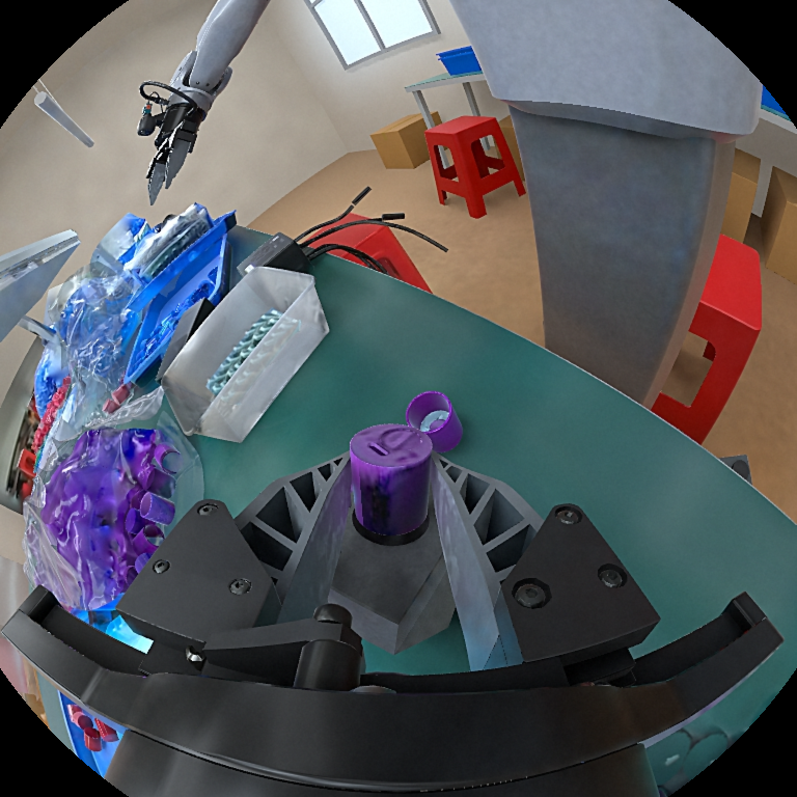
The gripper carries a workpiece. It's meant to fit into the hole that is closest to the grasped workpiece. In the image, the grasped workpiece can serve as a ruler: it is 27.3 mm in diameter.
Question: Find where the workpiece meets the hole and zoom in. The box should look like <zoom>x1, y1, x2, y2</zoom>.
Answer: <zoom>310, 380, 500, 570</zoom>
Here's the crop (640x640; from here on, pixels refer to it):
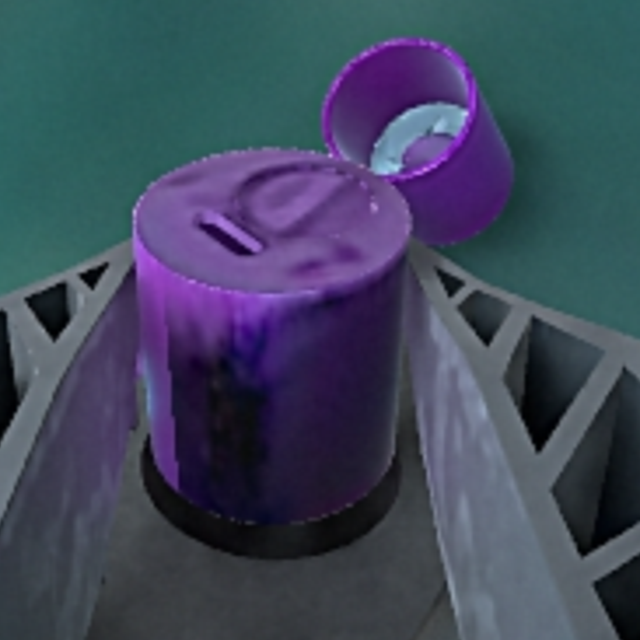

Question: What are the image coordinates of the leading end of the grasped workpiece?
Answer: [273, 438]

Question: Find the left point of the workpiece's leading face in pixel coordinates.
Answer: [152, 433]

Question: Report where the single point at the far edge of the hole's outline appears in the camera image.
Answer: [276, 380]

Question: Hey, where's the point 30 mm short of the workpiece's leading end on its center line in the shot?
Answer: [271, 214]

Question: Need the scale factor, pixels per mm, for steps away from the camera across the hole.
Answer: 6.1

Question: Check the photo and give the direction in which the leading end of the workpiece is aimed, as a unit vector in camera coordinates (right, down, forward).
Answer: [-0.01, 0.91, 0.40]

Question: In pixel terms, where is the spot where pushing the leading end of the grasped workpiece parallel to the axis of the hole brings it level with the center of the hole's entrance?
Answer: [272, 448]

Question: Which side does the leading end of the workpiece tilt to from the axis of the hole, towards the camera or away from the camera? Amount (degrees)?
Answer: 0 degrees

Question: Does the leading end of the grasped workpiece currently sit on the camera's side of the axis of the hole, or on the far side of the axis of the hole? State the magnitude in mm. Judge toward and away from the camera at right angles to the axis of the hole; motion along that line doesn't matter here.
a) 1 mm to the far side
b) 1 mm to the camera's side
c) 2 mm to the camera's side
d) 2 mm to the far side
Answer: d

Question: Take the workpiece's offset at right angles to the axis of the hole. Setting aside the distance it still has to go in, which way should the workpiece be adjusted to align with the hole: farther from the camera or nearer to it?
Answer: Nearer

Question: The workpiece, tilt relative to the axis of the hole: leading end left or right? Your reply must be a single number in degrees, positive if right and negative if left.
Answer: 3

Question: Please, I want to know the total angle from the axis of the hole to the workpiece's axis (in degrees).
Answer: 3 degrees
